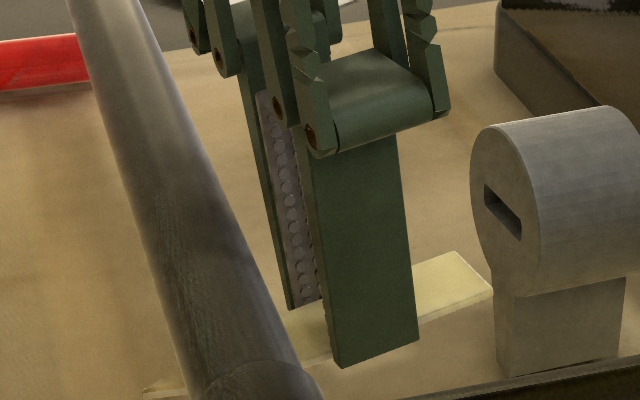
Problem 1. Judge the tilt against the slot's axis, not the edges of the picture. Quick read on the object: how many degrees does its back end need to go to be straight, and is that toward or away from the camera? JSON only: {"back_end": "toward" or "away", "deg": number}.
{"back_end": "away", "deg": 3}

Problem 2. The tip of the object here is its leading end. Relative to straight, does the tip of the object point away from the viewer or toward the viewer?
away

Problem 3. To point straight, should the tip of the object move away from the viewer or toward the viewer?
toward

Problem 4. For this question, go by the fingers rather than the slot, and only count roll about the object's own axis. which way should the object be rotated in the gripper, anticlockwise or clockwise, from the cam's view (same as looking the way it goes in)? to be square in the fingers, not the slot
anticlockwise

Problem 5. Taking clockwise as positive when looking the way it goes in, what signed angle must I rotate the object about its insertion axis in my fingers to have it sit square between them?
-5°

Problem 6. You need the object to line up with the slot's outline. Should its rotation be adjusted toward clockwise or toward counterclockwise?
It should be adjusted toward counterclockwise.

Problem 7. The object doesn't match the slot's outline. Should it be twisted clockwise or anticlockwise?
anticlockwise

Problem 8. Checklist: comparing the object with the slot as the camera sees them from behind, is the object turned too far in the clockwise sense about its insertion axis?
Yes

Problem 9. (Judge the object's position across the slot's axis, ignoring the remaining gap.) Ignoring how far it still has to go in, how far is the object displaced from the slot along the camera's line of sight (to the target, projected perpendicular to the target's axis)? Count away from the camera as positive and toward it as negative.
+7.8 mm

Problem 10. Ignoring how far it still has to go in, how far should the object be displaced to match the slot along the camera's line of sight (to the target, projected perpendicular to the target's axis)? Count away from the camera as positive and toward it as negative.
-7.8 mm

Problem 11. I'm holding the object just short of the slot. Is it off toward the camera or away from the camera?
It's off away from the camera.

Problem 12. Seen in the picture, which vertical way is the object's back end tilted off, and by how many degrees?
Down, 9°

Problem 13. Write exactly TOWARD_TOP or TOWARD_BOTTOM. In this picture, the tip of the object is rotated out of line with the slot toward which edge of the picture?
TOWARD_TOP

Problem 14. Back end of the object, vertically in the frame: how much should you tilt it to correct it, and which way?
9°, up

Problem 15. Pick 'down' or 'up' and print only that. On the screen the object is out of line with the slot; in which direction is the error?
down
